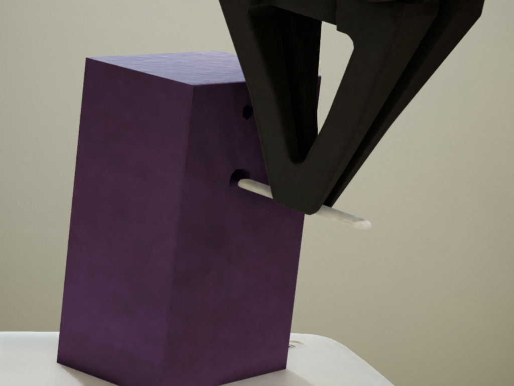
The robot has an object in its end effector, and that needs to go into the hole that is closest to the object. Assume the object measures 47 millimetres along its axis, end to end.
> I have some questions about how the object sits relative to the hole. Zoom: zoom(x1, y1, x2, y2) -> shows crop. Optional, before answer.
zoom(170, 140, 270, 240)
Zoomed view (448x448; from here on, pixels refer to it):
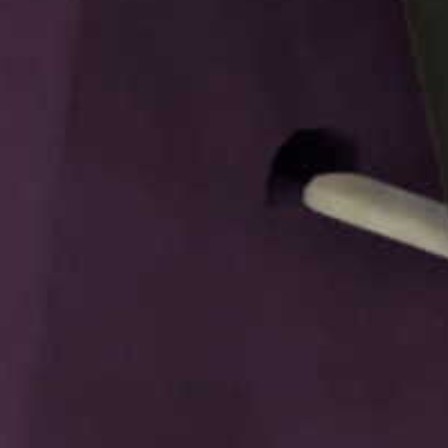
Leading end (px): (313, 181)
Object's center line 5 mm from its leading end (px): (373, 202)
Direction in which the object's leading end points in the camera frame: [-0.82, -0.29, 0.50]
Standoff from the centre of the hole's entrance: 3.8 mm
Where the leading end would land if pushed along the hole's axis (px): (271, 169)
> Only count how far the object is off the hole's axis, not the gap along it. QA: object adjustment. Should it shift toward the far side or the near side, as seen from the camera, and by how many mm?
Far side, 4.3 mm
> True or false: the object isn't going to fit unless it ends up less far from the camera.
False
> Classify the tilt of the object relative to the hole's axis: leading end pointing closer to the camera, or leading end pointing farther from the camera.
Closer
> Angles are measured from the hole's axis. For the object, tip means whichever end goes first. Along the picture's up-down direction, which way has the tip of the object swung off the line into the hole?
Upward
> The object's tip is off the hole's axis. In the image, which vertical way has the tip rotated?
Up
